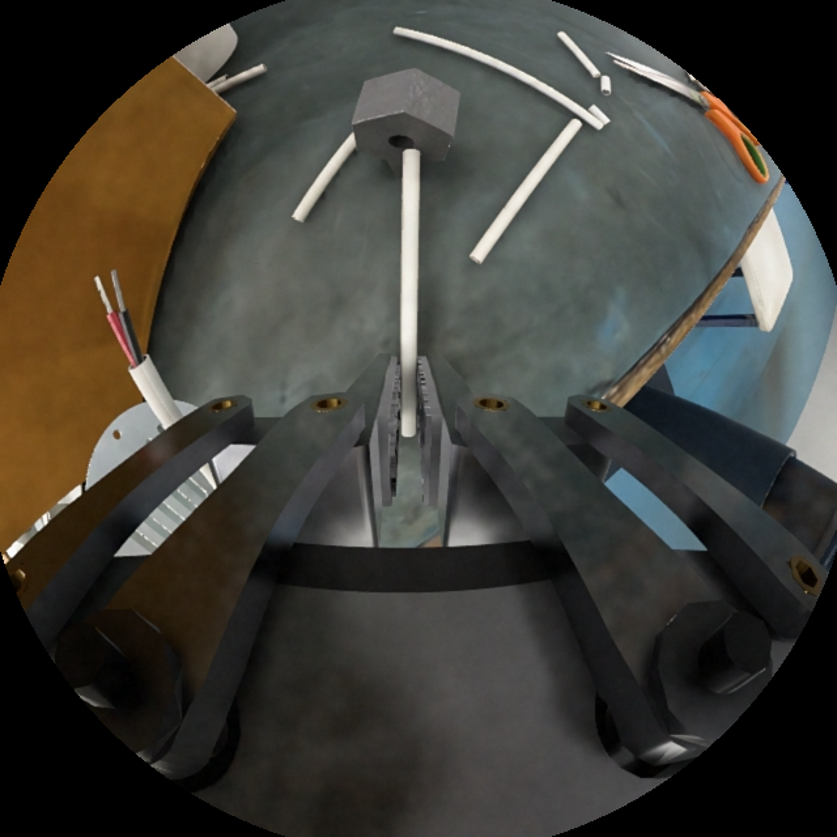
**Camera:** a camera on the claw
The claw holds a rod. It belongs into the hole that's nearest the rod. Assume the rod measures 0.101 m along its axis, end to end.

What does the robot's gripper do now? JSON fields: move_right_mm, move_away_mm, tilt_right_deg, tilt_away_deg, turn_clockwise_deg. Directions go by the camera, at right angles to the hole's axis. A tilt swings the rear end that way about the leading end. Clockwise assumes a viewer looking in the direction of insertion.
{"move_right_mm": -3.9, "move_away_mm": -2.7, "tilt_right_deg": -8, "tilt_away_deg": -7, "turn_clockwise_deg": 0}
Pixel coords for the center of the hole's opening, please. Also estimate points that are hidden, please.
x=401, y=142
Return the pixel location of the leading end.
x=411, y=152
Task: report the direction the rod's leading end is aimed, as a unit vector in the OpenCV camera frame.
[0.02, -0.90, -0.43]
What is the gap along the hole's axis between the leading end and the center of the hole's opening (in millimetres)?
2.0 mm
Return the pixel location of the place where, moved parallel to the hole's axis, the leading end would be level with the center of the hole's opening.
x=412, y=147
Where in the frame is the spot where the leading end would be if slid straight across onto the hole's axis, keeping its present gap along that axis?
x=400, y=146
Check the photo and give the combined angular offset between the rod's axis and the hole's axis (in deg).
10°
